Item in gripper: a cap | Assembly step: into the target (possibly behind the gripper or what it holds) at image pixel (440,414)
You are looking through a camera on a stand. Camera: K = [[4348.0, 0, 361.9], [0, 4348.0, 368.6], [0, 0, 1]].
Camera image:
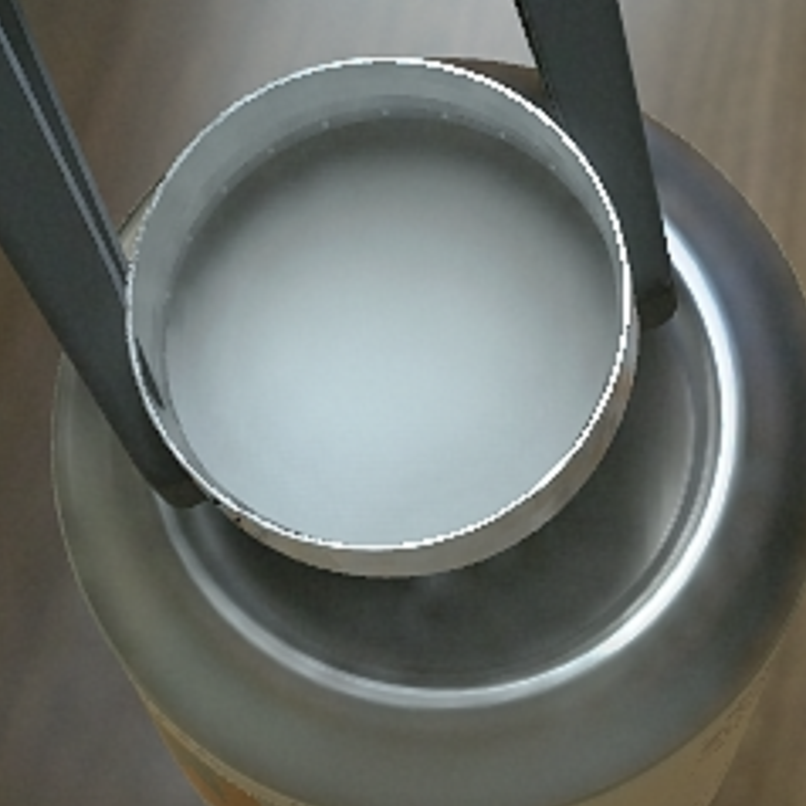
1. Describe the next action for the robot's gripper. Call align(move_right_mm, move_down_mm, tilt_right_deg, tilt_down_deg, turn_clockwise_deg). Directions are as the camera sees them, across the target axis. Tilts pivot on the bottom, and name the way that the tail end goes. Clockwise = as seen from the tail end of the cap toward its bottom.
align(3.1, 2.6, 5, 0, 0)

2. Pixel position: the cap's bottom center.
[399, 348]

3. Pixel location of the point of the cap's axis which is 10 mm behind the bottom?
[386, 321]

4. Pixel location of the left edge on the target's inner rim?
[169, 416]

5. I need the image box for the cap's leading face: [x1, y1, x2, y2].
[168, 124, 632, 578]

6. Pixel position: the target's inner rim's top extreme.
[439, 152]

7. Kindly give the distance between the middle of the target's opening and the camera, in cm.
35.9 cm

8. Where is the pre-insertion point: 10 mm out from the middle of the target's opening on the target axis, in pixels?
[438, 389]

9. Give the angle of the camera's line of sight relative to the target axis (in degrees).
11

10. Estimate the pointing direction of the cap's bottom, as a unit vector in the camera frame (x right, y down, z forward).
[0.11, 0.21, 0.97]

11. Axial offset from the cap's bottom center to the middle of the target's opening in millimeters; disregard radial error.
Can't tell exactly from nearly end-on: probably 0 to 20 mm. A look from the side would settle it.
